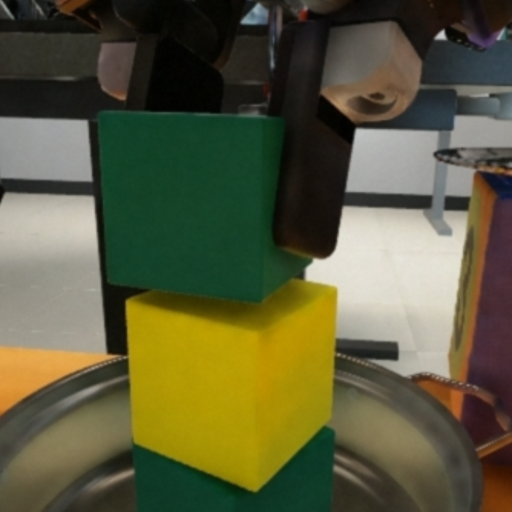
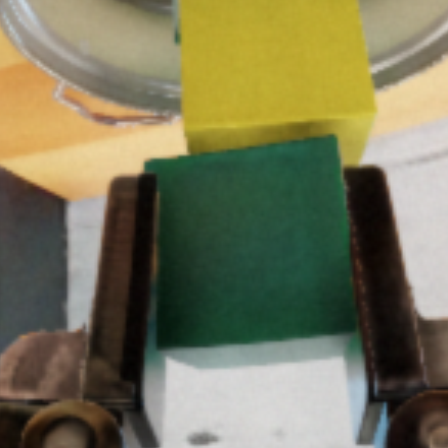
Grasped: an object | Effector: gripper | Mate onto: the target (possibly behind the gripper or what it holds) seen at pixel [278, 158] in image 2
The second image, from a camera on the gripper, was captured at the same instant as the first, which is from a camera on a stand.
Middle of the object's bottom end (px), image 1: (218, 273)
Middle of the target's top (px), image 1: (237, 291)
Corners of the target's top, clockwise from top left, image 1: (122, 298), (221, 263), (340, 285), (258, 332)
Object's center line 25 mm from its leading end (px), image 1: (217, 138)
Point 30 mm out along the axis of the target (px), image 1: (236, 128)
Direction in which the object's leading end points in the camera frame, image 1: [-0.03, 0.96, 0.26]
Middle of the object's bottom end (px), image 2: (256, 179)
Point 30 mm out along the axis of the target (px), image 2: (294, 338)
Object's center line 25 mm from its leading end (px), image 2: (266, 329)
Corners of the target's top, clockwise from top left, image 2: (181, 129), (380, 114), (356, 180), (194, 193)
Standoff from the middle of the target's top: 3.1 mm
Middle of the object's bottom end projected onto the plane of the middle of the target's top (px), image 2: (254, 161)
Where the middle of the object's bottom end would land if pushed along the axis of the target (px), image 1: (218, 288)
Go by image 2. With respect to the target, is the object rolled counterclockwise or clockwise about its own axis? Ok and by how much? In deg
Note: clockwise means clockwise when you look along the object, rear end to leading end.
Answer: Counterclockwise, 11°
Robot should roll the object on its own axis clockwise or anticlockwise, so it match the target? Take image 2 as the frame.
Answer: clockwise
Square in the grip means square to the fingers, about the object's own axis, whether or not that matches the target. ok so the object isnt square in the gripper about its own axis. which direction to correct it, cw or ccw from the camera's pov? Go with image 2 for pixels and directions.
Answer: cw
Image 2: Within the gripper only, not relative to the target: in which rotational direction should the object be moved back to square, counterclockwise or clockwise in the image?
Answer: Clockwise
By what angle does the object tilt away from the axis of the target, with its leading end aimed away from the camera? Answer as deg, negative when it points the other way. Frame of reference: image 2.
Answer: 1
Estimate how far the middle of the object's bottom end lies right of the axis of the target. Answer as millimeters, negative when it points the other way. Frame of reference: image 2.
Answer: -3.9
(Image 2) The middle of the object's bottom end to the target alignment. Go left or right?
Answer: Right
